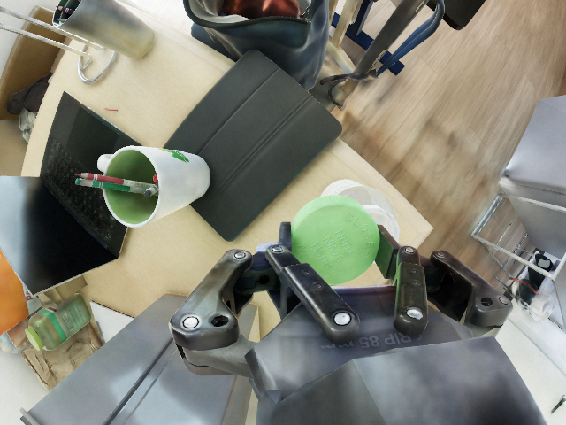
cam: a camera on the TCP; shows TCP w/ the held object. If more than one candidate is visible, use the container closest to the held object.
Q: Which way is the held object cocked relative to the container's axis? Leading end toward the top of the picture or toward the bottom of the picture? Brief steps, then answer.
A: Leading end at [331, 235]
10 mm back along its center line: [333, 242]
If it were straight, that would be at [333, 239]
The difference has a component of 2.3 px toward the bottom of the picture
At about 1.45 px/mm, that's 2.3 / 1.45 = 1.6 mm
Its tail end leans asin(1.6 / 10) = 9° that way, so its leading end points toward the top of the picture
Final answer: up

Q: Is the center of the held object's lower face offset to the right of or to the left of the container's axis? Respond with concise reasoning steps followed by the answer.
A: Leading end at [331, 235], container at [372, 237]
Gap along the axis ≈ 37.9 mm
Pushed straight on, it lands at [326, 222]
Its miss has a component of 46.4 px to the left
Scale that way ≈ 1.13 px/mm
Offset = 46.4 / 1.13 = 41.1 mm
Final answer: left

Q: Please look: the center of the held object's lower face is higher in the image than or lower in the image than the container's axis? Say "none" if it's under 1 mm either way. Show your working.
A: Leading end at [331, 235], container at [372, 237]
Gap along the axis ≈ 37.9 mm
Pushed straight on, it lands at [326, 222]
Its miss has a component of 14.3 px toward the top of the picture
Scale that way ≈ 1.13 px/mm
Offset = 14.3 / 1.13 = 12.7 mm
Final answer: higher

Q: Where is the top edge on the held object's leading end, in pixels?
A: [334, 194]

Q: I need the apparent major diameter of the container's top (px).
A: 60 px

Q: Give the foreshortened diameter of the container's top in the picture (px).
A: 53 px

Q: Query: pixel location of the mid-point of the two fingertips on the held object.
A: [331, 231]

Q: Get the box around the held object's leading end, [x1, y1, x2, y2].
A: [289, 194, 371, 270]

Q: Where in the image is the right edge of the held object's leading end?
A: [371, 234]

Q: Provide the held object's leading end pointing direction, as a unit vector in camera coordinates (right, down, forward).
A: [0.03, -0.35, 0.93]

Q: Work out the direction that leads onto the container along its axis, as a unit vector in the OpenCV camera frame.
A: [0.09, -0.20, 0.98]

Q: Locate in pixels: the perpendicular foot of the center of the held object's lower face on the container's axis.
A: [385, 252]
